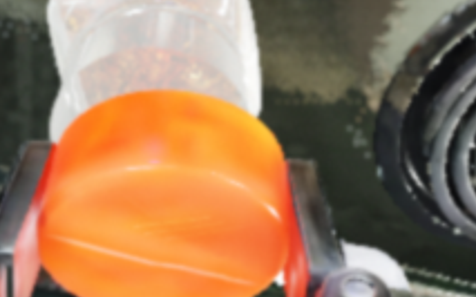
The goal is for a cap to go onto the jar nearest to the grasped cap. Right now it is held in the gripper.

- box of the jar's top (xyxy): [50, 47, 251, 212]
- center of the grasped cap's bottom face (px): (169, 171)
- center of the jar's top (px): (151, 135)
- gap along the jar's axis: 7.8 mm
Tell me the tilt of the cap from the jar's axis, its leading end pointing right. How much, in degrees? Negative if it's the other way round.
0.9
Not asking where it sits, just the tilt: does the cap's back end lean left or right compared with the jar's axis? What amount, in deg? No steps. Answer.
left, 0.9°
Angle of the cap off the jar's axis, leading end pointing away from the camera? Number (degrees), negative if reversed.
-10.6
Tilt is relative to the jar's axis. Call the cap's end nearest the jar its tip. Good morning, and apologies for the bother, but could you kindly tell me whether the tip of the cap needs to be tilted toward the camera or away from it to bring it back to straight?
Away
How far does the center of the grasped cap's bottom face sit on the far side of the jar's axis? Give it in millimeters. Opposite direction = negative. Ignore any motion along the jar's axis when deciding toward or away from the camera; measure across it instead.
4.4
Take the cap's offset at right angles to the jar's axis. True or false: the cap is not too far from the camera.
False
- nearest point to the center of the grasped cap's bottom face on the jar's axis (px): (149, 155)
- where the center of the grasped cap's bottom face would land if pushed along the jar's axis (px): (170, 150)
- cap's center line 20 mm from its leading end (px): (163, 245)
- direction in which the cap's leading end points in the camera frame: [0.01, -0.58, 0.82]
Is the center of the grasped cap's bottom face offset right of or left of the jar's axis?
right
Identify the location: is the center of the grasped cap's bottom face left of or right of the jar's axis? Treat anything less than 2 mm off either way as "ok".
right
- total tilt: 10.6°
